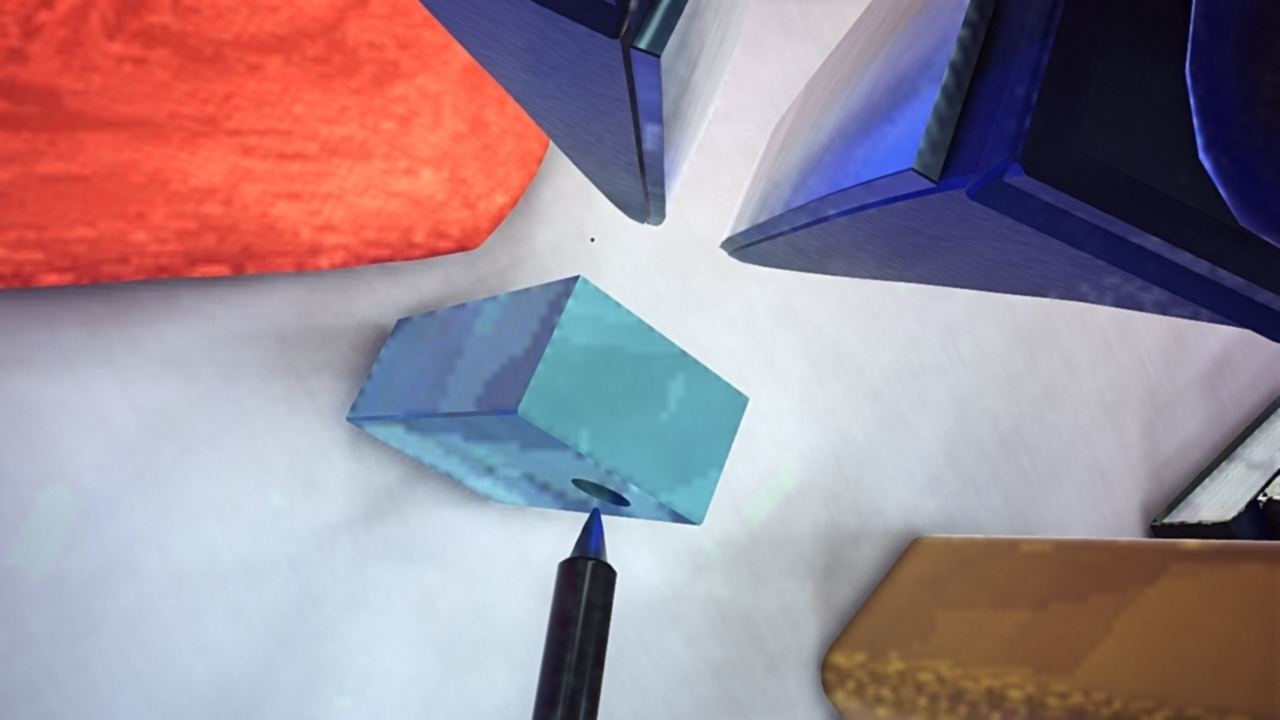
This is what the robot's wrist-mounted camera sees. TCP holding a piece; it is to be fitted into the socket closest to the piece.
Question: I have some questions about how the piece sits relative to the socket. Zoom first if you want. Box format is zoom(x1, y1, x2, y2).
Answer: zoom(370, 350, 690, 670)
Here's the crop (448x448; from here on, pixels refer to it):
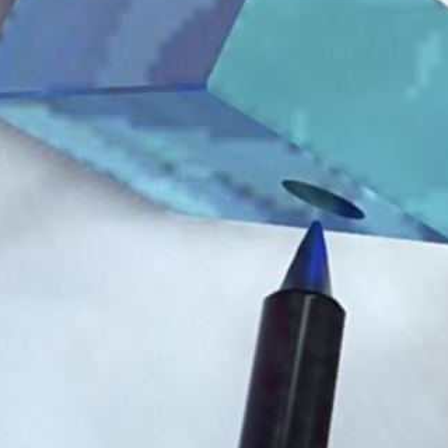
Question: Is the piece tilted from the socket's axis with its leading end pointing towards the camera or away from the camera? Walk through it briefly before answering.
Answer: If it were straight, the piece would be seen about 79° from end-on
It's seen about 70° from end-on
Its rear end leans 79 - 70 = 9° towards the camera, so its leading end points away from the camera
Answer: away
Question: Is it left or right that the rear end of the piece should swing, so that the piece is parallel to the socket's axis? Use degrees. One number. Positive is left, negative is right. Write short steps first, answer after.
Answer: Leading end at (316, 222)
20 mm back along its center line: (291, 387)
If it were straight, that would be at (250, 380)
The difference has a component of 40.4 px right
At about 8.73 px/mm, that's 40.4 / 8.73 = 4.6 mm
Its rear end leans asin(4.6 / 20) = 13° that way, so its leading end points left
Answer: 13
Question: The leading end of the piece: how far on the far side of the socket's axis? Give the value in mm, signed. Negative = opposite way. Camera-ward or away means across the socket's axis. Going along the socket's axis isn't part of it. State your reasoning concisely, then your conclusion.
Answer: Leading end at (316, 222), socket at (323, 199)
Gap along the axis ≈ 1.8 mm
Pushed straight in, it lands at (322, 208)
Its miss has a component of 8.2 px away from the camera
Scale that way ≈ 1.74 px/mm
Offset = 8.2 / 1.74 = 4.7 mm
Answer: 4.7
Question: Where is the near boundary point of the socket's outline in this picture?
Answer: (327, 190)
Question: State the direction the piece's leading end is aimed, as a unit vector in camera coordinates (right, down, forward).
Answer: [0.12, -0.86, 0.49]
